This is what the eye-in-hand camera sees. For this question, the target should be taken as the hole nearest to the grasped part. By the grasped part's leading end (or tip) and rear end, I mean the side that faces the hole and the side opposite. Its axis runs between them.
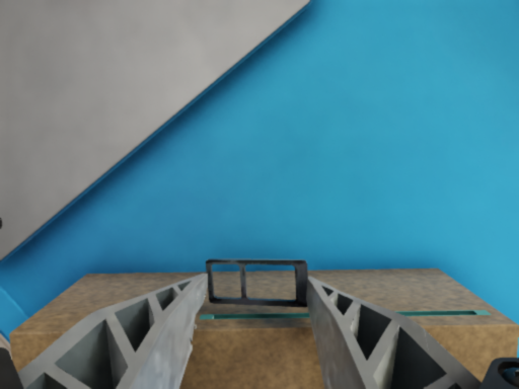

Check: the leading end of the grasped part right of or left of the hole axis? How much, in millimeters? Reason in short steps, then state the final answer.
Leading end at (258, 304), hole at (265, 315)
Gap along the axis ≈ 3.9 mm
Pushed straight in, it lands at (258, 316)
Its miss has a component of 6.9 px left
Scale that way ≈ 3.26 px/mm
Offset = 6.9 / 3.26 = 2.1 mm
Answer: 2.1 mm left
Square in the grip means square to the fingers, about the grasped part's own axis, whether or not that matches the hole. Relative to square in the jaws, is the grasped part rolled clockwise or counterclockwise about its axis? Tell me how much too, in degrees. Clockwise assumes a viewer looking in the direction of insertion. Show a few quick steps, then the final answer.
Across its leading end, its midline runs from (209, 302) to (308, 306)
Square in the fingers, that would run from (208, 304) to (308, 304)
So it's rolled about 7° clockwise
Answer: 7° clockwise
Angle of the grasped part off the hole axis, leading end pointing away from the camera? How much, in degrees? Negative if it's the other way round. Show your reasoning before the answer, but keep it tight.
If it were straight, the grasped part would be seen about 66° from end-on
It's seen about 67° from end-on
Its rear end leans 67 - 66 = 1° farther from the camera, so its leading end points closer to the camera
Answer: -1
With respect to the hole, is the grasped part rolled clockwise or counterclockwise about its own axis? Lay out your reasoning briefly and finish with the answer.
Across its leading end, its midline runs from (209, 302) to (308, 306)
Matched to the hole, that would run from (208, 305) to (308, 303)
So it's rolled about 8° clockwise
Answer: Clockwise
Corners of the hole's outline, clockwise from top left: (213, 314), (317, 313), (318, 317), (212, 318)
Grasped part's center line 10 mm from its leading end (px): (257, 272)
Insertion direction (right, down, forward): [0.02, 0.99, 0.14]
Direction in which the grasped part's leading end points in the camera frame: [0.01, 0.99, 0.12]
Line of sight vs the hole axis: 65°
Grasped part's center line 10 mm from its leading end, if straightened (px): (257, 272)
